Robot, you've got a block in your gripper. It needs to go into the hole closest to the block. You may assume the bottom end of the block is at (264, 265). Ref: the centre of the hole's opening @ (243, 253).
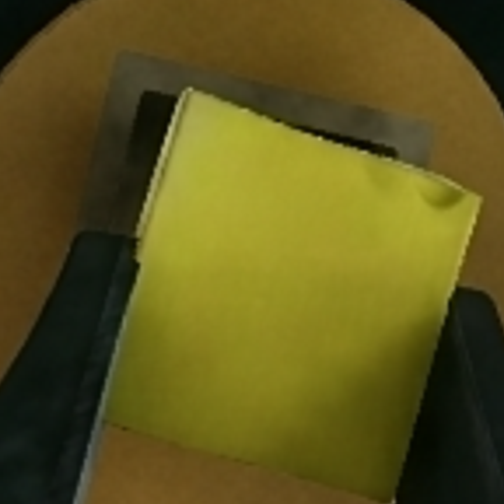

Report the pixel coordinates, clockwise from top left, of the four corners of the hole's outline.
(140, 89), (402, 143), (344, 415), (77, 365)

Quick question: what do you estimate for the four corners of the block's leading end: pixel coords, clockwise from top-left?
(178, 96), (427, 172), (352, 438), (94, 363)

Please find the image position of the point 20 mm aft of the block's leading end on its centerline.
(277, 284)

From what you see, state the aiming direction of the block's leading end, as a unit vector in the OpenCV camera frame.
[-0.12, 0.14, 0.98]

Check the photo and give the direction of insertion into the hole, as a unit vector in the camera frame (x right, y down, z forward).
[-0.12, 0.03, 0.99]

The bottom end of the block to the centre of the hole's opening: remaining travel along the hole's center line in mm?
Unclear when looking along the axis: about 0 to 20 mm. A look from the side would help.

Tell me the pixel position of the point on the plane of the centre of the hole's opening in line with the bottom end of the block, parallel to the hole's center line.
(259, 248)

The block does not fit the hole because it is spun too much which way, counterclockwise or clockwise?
clockwise

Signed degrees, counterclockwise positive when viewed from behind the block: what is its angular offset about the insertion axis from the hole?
-5

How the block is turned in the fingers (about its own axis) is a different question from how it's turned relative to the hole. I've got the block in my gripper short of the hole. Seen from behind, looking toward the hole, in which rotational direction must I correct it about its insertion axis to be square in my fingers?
Counter-clockwise

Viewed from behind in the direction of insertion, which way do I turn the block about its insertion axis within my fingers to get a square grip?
Anticlockwise

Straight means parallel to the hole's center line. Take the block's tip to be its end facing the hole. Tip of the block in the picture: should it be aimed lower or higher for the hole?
higher

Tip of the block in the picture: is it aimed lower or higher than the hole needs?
lower

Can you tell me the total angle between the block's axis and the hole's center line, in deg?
6

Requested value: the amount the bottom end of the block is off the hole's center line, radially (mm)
2.2
